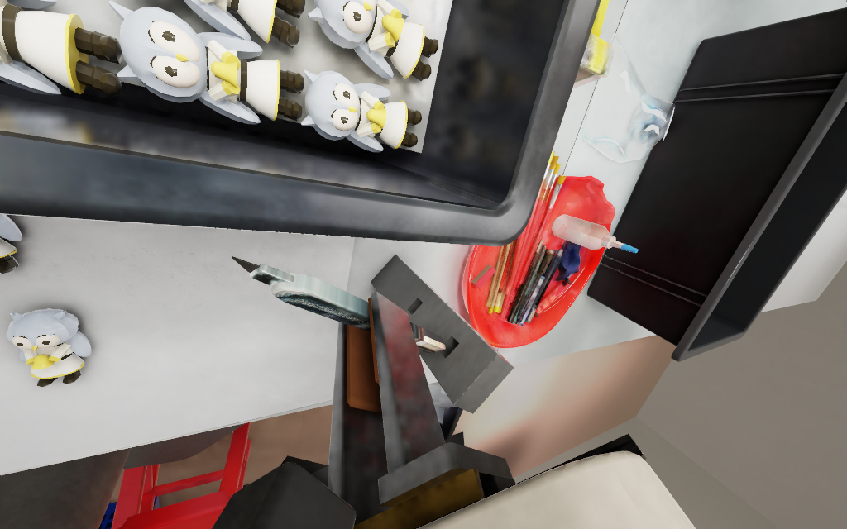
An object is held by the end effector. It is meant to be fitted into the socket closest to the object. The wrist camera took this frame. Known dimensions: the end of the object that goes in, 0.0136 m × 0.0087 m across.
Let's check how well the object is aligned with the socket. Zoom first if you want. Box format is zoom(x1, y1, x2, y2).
zoom(370, 290, 470, 390)
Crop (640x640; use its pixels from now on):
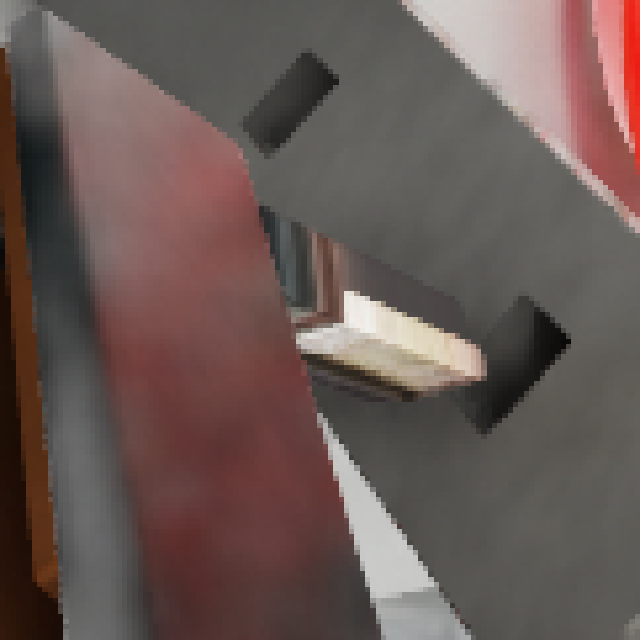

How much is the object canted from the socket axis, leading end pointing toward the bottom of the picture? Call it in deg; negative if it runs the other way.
-5

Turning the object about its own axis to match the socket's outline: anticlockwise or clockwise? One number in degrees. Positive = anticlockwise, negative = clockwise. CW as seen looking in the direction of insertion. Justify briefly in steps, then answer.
Across its leading end, its midline runs from (426, 323) to (436, 395)
Matched to the socket, that would run from (410, 335) to (453, 384)
So it's rolled about 33° clockwise
=> 33

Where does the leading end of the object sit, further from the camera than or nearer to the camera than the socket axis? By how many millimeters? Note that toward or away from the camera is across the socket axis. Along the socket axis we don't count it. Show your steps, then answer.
Leading end at (431, 359), socket at (505, 363)
Gap along the axis ≈ 2.2 mm
Pushed straight in, it lands at (442, 366)
Its miss has a component of 52.8 px further from the camera
Scale that way ≈ 6.98 px/mm
Offset = 52.8 / 6.98 = 7.6 mm
=> Further, 7.6 mm

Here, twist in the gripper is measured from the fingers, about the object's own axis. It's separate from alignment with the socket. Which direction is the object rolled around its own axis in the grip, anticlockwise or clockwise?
Clockwise

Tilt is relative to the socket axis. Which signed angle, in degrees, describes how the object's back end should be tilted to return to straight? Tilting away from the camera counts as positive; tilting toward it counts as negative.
+9°

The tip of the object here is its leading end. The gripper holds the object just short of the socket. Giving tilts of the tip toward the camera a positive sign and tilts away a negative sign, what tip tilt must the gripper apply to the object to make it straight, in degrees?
+9°
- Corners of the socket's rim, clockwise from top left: (526, 289), (572, 341), (484, 440), (441, 384)
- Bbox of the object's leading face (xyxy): [379, 313, 486, 403]
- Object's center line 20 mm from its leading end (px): (335, 320)
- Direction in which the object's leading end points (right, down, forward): [0.54, 0.42, 0.73]
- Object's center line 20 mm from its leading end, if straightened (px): (326, 291)
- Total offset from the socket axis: 8.6 mm
